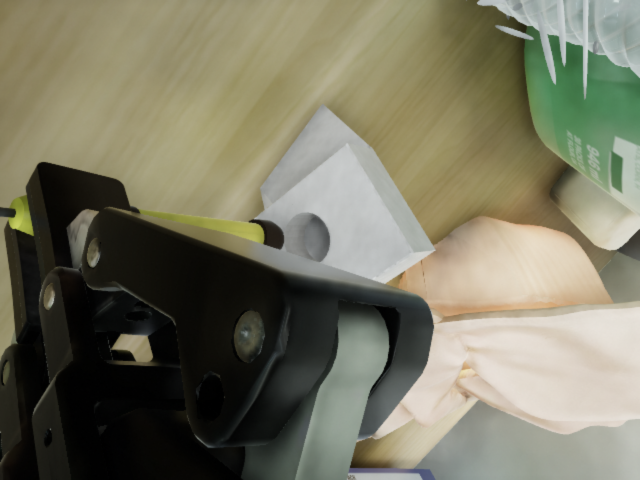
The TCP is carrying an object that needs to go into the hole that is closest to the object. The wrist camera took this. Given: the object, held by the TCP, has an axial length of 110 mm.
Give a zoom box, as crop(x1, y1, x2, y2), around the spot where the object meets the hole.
crop(220, 180, 370, 330)
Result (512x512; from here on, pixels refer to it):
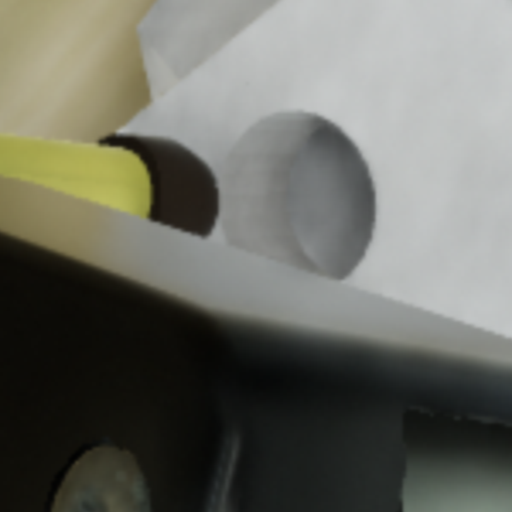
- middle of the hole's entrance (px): (296, 202)
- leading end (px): (180, 202)
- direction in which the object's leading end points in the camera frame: [0.60, 0.10, 0.79]
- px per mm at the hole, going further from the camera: 8.7
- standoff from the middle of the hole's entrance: 6 mm
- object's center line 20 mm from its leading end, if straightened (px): (57, 207)
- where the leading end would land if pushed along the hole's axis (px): (213, 201)

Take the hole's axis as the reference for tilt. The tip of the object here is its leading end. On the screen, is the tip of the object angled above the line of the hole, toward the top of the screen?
No

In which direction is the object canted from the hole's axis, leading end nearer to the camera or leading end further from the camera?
nearer

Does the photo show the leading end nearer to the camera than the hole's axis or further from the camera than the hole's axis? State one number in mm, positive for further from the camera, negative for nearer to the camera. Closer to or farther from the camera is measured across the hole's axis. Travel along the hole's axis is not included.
10
